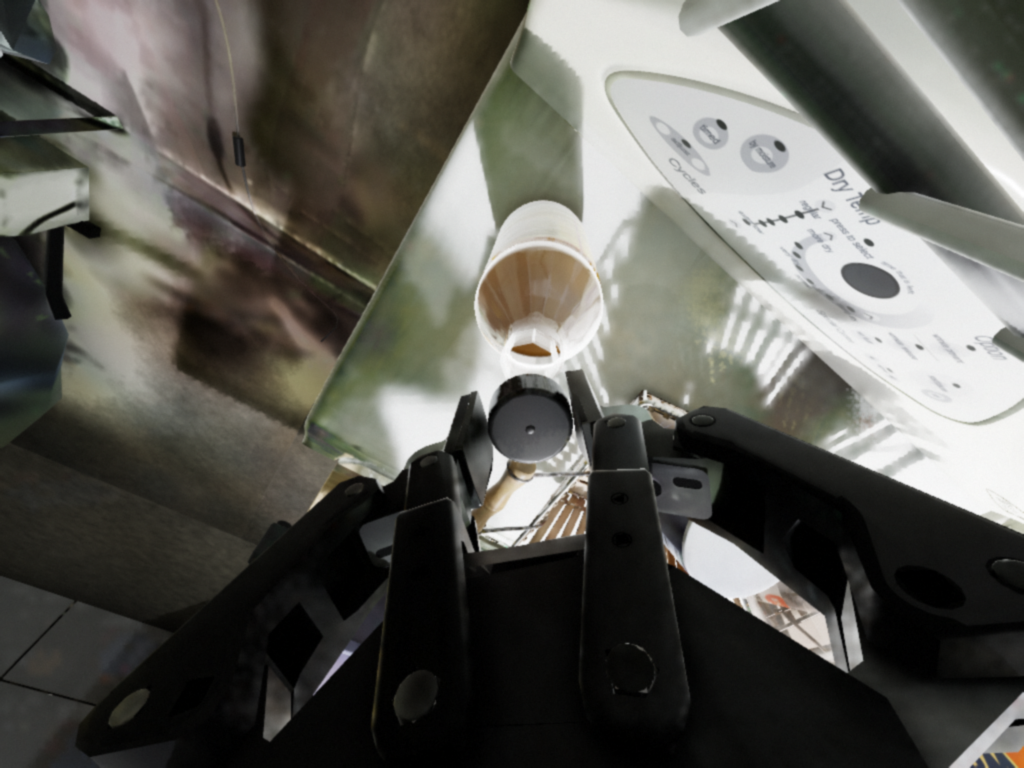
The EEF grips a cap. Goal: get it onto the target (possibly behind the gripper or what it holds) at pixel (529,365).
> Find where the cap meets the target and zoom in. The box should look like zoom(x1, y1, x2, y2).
zoom(450, 290, 620, 460)
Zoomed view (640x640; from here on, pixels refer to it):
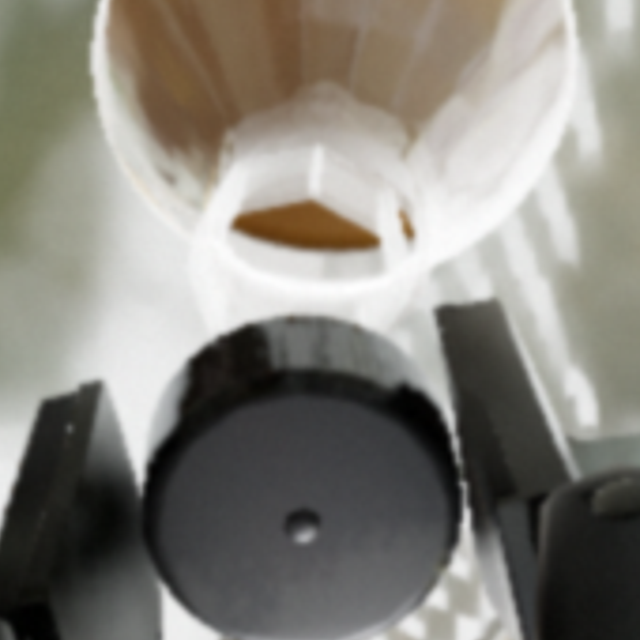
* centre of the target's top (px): [297, 284]
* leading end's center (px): [298, 455]
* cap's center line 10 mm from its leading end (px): [299, 508]
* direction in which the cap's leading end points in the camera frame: [0.03, -0.42, 0.91]
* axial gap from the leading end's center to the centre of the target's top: 26.7 mm
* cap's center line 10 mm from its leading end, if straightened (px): [292, 524]
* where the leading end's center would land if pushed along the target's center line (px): [311, 304]
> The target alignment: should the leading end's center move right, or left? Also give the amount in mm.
1.8 mm left
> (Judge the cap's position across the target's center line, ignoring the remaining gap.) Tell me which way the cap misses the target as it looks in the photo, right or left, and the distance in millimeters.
Right, 1.8 millimeters
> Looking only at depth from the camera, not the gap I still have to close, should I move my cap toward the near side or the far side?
Toward the near side.
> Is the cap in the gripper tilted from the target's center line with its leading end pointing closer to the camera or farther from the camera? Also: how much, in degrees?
11° farther
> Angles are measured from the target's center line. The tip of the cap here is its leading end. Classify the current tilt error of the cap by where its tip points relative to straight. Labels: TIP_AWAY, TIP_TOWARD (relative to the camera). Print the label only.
TIP_AWAY
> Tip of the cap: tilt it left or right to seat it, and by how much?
Right by 3°
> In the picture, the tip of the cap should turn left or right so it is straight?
right
